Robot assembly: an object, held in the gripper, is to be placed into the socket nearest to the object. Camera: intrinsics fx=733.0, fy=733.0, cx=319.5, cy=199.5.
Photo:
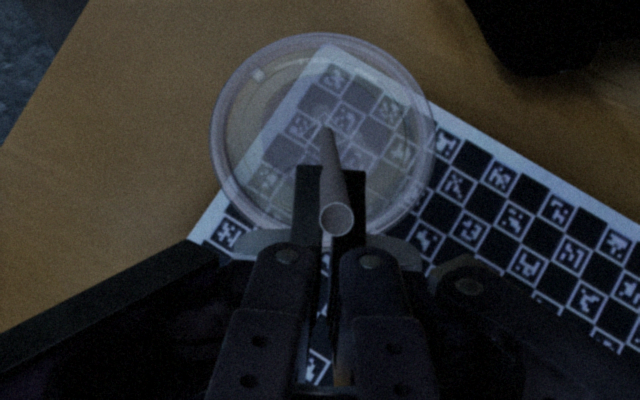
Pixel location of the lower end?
(326, 133)
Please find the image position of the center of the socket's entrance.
(326, 131)
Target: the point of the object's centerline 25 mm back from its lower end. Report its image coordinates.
(327, 137)
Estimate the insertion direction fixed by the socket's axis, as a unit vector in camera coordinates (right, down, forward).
[-0.04, 0.25, 0.97]
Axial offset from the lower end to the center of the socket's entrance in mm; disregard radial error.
1 mm
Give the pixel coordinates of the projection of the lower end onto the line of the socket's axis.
(326, 131)
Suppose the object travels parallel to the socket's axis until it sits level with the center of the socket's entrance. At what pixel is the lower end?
(326, 134)
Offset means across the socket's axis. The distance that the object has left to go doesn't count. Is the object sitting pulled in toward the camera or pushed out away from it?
Pulled in toward the camera, 1 mm.
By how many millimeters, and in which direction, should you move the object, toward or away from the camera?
1 mm away from the camera
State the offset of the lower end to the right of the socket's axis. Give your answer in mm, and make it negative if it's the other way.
0
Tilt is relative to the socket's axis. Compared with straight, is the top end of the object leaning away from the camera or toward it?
Toward
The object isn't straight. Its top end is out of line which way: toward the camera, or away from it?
toward
